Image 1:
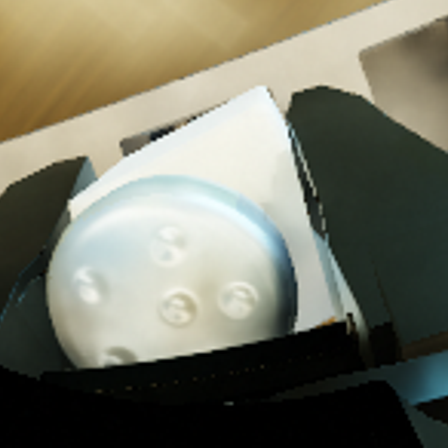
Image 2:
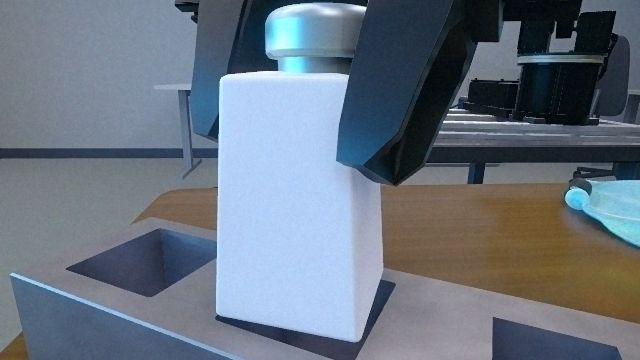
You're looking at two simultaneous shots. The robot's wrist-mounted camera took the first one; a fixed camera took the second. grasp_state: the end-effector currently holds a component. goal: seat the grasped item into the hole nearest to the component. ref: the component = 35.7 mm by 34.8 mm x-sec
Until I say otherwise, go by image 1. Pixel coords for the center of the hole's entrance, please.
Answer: (219, 190)
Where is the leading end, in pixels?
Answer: (229, 194)
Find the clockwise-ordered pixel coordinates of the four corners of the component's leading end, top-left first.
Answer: (118, 161), (262, 83), (340, 222), (196, 297)
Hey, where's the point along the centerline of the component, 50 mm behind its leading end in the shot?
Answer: (217, 258)
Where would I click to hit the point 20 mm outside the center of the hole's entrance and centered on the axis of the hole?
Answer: (212, 206)
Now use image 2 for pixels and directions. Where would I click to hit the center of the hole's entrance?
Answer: (312, 299)
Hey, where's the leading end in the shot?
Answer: (308, 291)
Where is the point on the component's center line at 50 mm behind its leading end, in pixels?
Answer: (310, 99)
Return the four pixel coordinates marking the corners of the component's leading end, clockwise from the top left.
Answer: (272, 255), (383, 271), (364, 346), (214, 316)
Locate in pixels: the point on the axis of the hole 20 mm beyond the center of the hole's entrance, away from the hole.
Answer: (313, 228)
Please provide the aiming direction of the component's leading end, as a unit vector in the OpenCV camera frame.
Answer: [-0.01, 0.97, 0.25]
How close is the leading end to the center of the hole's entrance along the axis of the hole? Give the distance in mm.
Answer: 1.2 mm
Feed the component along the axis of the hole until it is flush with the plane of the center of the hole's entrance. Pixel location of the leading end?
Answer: (308, 295)
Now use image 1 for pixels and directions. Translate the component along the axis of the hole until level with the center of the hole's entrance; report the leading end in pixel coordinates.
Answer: (229, 193)
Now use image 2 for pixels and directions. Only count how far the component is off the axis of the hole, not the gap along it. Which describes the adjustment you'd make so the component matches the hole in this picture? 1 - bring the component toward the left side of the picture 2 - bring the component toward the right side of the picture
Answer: 2
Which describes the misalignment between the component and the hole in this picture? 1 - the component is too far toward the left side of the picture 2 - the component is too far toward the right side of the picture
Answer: 1
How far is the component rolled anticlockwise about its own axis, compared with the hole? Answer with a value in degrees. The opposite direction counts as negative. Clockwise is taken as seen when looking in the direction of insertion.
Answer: 8
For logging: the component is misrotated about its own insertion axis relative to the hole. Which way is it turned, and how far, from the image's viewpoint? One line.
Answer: counterclockwise 8 degrees
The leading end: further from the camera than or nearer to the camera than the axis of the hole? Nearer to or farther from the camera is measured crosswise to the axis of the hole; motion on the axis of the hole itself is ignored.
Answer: Further
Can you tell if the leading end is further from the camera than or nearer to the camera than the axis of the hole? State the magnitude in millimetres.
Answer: Further, 1.9 mm
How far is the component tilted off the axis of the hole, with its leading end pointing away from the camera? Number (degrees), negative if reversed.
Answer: -1
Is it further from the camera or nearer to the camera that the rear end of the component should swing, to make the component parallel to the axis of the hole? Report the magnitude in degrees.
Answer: Nearer, 1°
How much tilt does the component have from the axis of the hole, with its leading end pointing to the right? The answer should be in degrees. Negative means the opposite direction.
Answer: 0
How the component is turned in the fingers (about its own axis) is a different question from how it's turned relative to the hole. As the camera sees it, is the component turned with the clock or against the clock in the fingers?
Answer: against
